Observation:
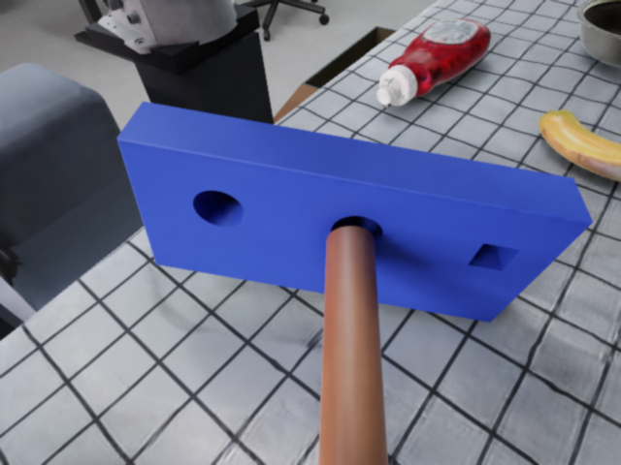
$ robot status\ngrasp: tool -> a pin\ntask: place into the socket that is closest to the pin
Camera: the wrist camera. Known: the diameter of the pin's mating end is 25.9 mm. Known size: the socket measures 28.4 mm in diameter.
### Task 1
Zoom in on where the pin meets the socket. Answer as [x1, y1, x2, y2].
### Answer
[230, 140, 490, 400]
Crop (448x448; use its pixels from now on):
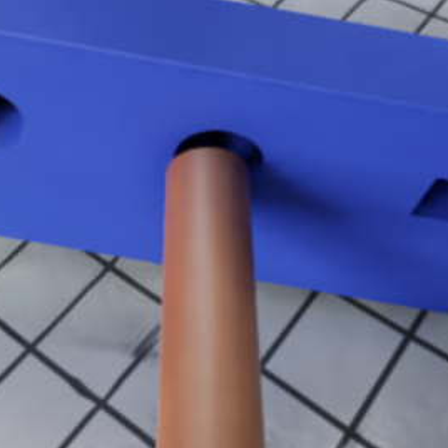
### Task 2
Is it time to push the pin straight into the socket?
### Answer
Not yet. Tilt the pin's rear end 4.1 degrees to the left, pivoting on its leading end. Move the pin 3 mm to the right and 3 mm toward the viewer. Then push it straight in.
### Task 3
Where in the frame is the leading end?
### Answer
(207, 171)
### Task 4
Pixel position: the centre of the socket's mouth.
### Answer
(218, 160)
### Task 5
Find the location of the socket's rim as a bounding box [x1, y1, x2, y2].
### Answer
[173, 130, 263, 188]
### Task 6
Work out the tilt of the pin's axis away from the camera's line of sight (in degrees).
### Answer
50.3 degrees
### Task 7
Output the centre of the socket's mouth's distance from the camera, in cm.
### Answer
22.0 cm
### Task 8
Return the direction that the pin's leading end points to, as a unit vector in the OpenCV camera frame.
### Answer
[0.05, -0.76, 0.65]
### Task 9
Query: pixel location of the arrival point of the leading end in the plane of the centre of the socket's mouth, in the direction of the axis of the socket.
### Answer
(207, 166)
